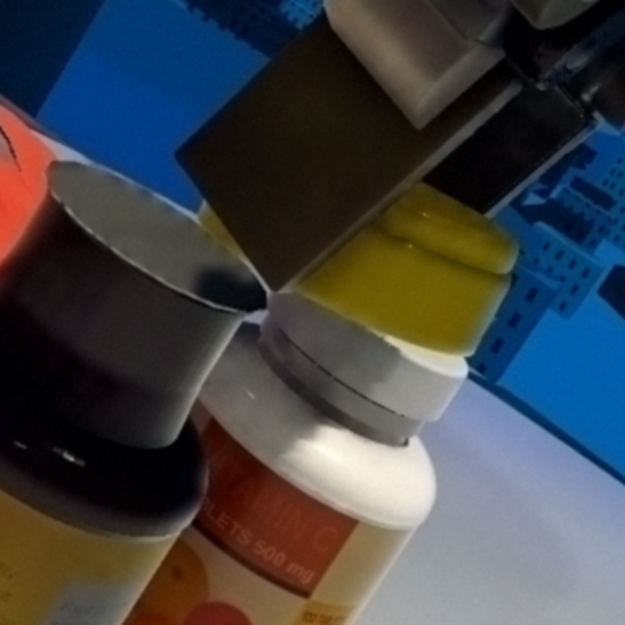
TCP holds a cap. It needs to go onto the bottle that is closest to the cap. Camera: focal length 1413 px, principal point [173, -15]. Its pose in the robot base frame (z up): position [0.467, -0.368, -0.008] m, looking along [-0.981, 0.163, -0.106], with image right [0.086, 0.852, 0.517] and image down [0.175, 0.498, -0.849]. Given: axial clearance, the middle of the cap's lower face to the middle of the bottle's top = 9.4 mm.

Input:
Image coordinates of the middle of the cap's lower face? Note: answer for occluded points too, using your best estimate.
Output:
[334, 280]
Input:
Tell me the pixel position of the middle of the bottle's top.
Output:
[157, 233]
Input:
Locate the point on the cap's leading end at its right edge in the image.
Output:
[474, 348]
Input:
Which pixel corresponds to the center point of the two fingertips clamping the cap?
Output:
[292, 234]
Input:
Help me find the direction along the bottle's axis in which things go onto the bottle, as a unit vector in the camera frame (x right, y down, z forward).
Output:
[-0.52, 0.85, 0.11]
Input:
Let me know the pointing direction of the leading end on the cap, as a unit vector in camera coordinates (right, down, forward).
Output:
[-0.42, 0.91, 0.03]
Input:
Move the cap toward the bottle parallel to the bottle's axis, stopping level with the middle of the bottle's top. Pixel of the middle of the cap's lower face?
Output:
[296, 338]
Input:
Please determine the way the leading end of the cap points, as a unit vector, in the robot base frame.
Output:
[0.10, 0.10, -0.99]
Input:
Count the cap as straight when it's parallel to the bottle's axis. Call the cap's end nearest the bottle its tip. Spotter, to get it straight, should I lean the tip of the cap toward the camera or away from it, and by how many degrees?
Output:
Away from the camera, 4°
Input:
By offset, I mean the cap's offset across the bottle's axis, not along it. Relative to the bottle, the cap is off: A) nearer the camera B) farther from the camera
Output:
A
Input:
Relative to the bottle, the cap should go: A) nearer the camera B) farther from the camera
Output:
B
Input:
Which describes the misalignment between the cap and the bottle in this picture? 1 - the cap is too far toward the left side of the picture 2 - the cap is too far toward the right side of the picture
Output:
2
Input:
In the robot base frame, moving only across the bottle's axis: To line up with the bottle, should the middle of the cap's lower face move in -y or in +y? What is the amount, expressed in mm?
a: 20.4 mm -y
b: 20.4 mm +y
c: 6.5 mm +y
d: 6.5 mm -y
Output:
a
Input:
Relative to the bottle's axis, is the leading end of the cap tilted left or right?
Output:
right
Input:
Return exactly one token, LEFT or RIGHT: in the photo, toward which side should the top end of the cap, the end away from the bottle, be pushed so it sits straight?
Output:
RIGHT
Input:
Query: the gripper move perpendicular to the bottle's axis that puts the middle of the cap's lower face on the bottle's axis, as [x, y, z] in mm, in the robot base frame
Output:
[-12.6, -20.4, 0.0]
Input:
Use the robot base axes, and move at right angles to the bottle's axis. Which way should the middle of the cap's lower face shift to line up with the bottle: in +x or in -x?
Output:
-x
